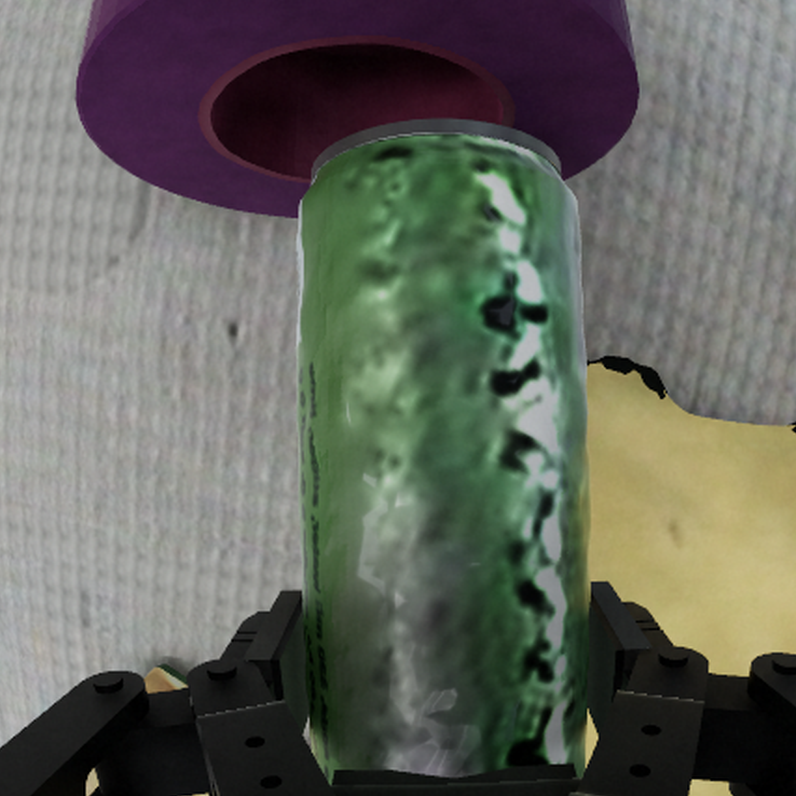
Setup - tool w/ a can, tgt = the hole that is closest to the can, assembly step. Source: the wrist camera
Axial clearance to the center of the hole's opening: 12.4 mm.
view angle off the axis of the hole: 61.0 degrees
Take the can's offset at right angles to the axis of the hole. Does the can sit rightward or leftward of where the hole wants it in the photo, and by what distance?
Rightward, 17 mm
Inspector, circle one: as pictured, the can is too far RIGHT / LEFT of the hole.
Right
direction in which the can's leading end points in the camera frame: [-0.02, -1.00, -0.03]
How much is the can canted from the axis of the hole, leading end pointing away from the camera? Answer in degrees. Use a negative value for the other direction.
-1.4
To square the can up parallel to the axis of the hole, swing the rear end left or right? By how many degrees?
left, 0.3 degrees
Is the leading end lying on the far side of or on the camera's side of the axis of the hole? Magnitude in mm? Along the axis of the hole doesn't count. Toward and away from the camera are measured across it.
0 mm
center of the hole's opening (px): (356,124)
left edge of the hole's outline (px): (213,133)
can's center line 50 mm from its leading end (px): (442,410)
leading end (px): (436,174)
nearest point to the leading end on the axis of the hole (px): (356,175)
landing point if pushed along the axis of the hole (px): (434,123)
